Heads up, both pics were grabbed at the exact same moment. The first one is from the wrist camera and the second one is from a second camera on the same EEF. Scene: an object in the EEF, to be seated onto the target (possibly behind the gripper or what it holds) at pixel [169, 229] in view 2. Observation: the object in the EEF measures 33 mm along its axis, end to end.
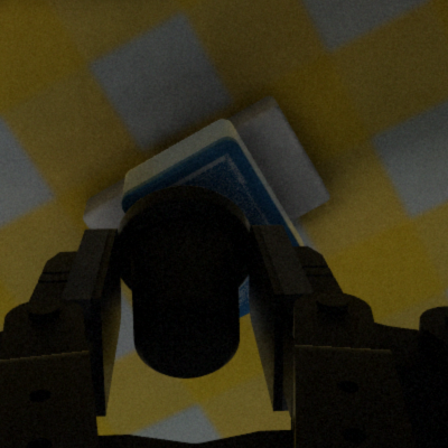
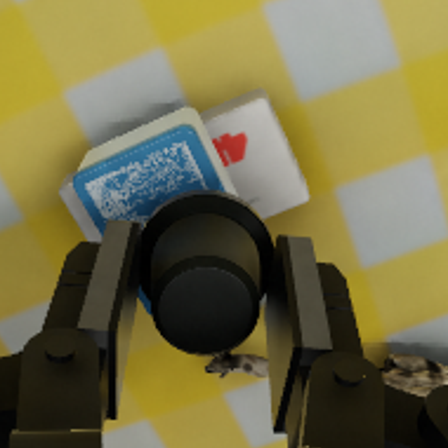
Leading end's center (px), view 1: (184, 239)
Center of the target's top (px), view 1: (220, 241)
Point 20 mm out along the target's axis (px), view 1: (226, 285)
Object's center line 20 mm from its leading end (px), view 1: (186, 299)
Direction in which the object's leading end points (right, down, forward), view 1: [-0.03, -0.50, 0.86]
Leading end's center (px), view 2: (204, 253)
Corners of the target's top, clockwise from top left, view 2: (66, 178), (190, 122), (267, 278), (151, 322)
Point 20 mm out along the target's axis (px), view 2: (163, 272)
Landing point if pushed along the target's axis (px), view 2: (205, 244)
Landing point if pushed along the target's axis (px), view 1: (183, 230)
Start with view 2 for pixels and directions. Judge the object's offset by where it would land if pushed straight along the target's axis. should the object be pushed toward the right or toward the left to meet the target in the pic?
toward the left
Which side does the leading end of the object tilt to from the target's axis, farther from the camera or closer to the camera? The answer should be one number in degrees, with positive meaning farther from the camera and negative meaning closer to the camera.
+10.0
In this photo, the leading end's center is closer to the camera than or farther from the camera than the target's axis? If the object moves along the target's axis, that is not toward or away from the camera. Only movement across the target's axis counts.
Farther
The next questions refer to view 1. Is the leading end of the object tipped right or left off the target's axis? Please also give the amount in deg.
1.3° right
